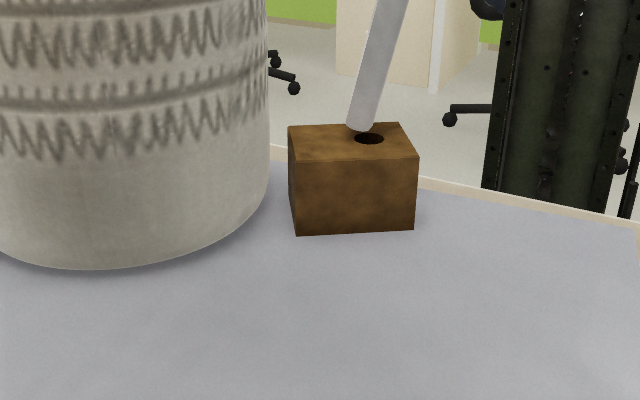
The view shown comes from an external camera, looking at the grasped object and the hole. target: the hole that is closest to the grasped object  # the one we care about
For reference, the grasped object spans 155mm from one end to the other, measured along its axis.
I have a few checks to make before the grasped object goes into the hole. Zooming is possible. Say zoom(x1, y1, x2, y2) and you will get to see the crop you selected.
zoom(290, 30, 420, 160)
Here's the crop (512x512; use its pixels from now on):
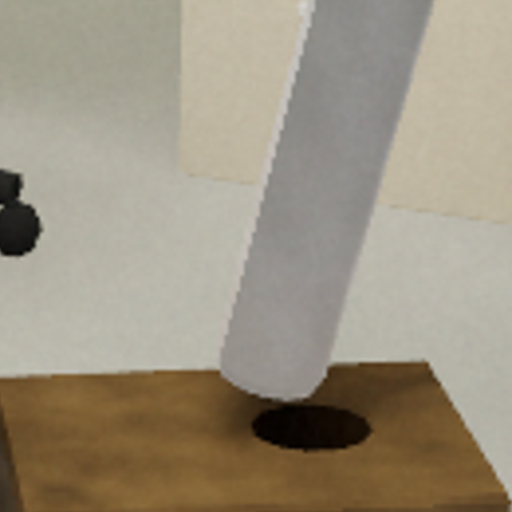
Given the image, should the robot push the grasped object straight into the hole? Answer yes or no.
No. Swing the grasped object's back end 13° left and 3° farther from the camera, pivoting on its bottom. Move the grasped object 3.4 mm right and 0.7 mm closer to the camera. Then push it straight in.
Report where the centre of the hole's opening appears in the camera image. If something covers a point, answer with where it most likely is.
(311, 427)
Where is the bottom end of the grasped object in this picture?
(264, 381)
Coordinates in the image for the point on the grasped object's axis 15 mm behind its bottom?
(319, 185)
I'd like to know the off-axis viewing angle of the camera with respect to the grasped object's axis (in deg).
66
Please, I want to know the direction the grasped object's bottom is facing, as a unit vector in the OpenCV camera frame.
[-0.22, 0.83, 0.51]
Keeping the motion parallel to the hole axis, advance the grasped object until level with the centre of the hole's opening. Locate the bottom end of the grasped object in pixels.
(263, 421)
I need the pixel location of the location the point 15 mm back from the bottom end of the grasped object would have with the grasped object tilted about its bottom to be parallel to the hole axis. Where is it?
(271, 174)
